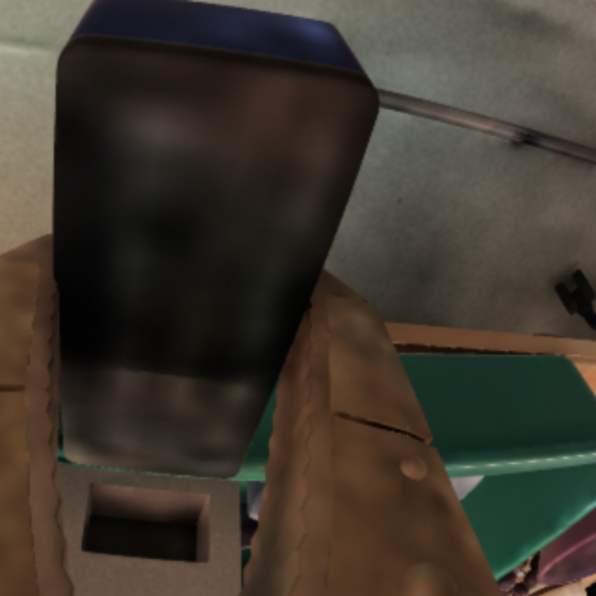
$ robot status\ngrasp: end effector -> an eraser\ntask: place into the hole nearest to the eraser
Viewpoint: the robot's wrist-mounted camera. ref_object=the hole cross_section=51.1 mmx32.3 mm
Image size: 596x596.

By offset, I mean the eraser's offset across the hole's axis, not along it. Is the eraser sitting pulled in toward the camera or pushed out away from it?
Pulled in toward the camera, 2 mm.
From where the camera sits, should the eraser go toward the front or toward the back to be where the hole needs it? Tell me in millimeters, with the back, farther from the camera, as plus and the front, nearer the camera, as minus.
+2 mm
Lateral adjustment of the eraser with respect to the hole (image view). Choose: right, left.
Right
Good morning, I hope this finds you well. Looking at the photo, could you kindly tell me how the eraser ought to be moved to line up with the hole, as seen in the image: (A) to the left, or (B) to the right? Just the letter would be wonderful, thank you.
B
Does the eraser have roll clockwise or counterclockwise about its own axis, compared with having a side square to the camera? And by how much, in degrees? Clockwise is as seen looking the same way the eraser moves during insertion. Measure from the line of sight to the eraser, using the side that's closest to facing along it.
5 degrees counterclockwise
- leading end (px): (154, 429)
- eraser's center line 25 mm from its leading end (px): (162, 381)
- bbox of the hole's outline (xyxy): [80, 482, 209, 563]
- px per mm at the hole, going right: 2.4
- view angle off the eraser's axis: 32 degrees
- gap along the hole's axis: 76 mm
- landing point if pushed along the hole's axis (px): (136, 524)
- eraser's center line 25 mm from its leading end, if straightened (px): (162, 381)
